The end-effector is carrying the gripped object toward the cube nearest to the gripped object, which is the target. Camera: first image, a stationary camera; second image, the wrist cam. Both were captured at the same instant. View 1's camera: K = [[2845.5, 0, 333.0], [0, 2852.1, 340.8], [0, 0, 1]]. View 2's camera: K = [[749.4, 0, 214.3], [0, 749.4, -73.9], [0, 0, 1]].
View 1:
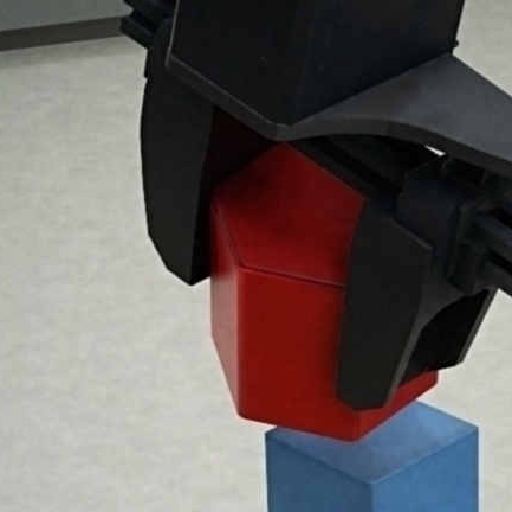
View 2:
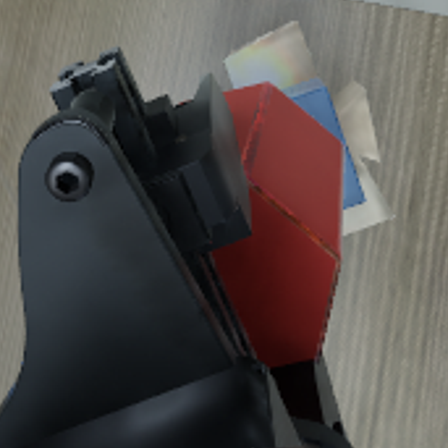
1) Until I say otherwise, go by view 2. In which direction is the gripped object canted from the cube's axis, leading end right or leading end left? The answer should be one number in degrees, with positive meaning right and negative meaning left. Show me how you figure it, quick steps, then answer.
Leading end at (251, 168)
30 mm back along its center line: (230, 248)
If it were straight, that would be at (247, 200)
The difference has a component of 17.2 px left
At about 5.22 px/mm, that's 17.2 / 5.22 = 3.3 mm
Its tail end leans asin(3.3 / 30) = 6° that way, so its leading end points right
=> 6
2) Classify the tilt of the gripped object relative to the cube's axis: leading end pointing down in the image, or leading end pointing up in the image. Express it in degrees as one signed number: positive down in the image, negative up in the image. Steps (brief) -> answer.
Leading end at (251, 168)
30 mm back along its center line: (230, 248)
If it were straight, that would be at (247, 200)
The difference has a component of 51.6 px down in the image
At about 5.43 px/mm, that's 51.6 / 5.43 = 9.5 mm
Its tail end leans asin(9.5 / 30) = 18° that way, so its leading end points up in the image
=> -18
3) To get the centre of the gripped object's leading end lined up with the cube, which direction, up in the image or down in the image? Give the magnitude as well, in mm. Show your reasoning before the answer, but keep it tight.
Leading end at (251, 168), cube at (289, 162)
Gap along the axis ≈ 16.7 mm
Pushed straight on, it lands at (253, 154)
Its miss has a component of 7.9 px up in the image
Scale that way ≈ 4.08 px/mm
Offset = 7.9 / 4.08 = 1.9 mm
=> 1.9 mm down
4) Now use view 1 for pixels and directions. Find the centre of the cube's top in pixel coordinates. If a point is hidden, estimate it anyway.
(371, 428)
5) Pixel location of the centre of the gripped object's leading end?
(323, 359)
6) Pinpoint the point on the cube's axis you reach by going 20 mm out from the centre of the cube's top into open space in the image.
(369, 337)
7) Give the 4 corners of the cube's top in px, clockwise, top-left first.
(261, 432), (371, 377), (481, 425), (372, 483)
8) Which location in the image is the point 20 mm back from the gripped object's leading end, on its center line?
(325, 285)
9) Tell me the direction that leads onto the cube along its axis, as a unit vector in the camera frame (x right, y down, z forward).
[0.03, 0.89, 0.45]
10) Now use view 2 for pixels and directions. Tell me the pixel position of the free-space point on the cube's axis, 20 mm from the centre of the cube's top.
(291, 180)
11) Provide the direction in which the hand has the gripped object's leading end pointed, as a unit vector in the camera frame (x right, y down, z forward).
[0.18, -0.21, 0.96]
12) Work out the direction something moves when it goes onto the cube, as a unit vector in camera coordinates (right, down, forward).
[0.07, 0.11, 0.99]
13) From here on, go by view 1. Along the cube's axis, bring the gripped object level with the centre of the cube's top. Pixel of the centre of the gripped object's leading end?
(326, 435)
